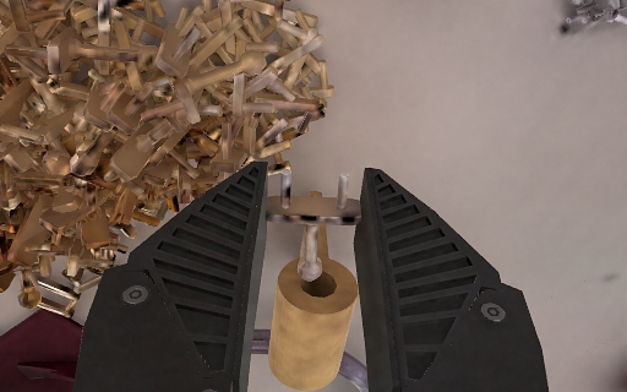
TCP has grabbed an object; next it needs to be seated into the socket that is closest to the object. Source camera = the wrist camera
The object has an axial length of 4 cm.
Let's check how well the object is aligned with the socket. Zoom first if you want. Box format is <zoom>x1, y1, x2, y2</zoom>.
<zoom>220, 200, 350, 330</zoom>
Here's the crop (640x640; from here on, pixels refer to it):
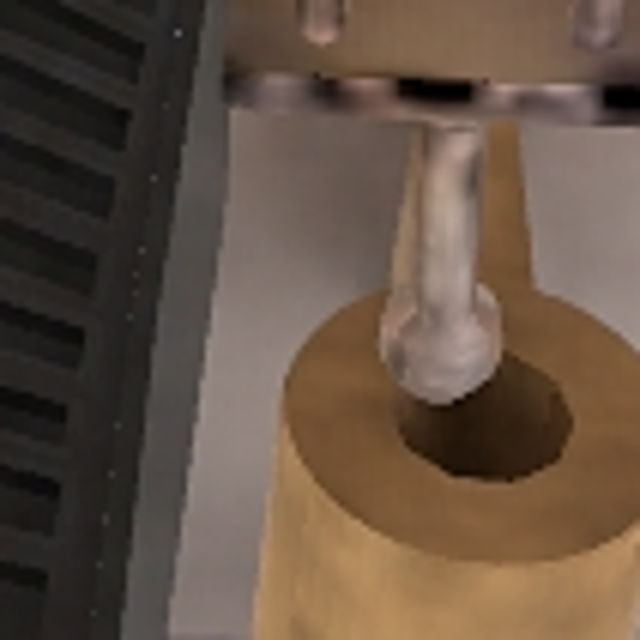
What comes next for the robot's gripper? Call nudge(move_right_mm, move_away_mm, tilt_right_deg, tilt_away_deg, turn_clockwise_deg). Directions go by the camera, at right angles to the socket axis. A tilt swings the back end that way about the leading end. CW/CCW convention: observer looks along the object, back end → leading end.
nudge(3.0, 0.1, 4, 5, 0)
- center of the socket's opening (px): (482, 413)
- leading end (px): (438, 379)
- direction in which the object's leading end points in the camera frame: [-0.04, 0.77, 0.64]
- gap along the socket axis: 2.3 mm
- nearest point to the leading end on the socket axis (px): (487, 386)
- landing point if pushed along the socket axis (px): (434, 405)
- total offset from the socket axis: 3.1 mm
